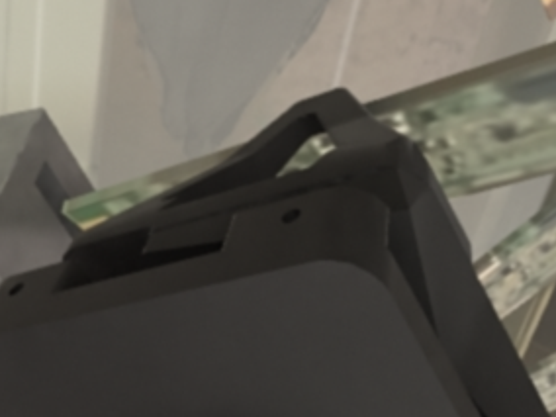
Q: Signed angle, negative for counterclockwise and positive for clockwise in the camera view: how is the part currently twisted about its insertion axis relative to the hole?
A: -8°
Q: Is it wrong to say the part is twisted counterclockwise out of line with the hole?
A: No
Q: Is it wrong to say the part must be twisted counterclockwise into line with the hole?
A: Yes
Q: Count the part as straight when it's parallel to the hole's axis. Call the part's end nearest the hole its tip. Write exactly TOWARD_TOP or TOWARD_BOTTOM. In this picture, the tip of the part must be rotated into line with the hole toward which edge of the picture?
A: TOWARD_TOP
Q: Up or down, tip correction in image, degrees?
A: Up 8°
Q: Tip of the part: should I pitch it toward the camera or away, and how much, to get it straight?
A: Toward, 7°
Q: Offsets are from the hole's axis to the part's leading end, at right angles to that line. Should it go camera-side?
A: Yes.
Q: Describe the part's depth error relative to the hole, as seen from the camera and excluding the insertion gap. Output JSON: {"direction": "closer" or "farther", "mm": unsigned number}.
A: {"direction": "farther", "mm": 6.9}
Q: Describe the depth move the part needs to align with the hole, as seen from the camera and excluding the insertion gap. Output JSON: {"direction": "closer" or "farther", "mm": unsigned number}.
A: {"direction": "closer", "mm": 6.9}
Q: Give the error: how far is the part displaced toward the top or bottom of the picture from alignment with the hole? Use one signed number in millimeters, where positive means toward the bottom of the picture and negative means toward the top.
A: +6.1 mm
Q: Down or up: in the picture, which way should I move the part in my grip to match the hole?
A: up
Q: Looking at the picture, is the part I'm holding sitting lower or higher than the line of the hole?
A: lower
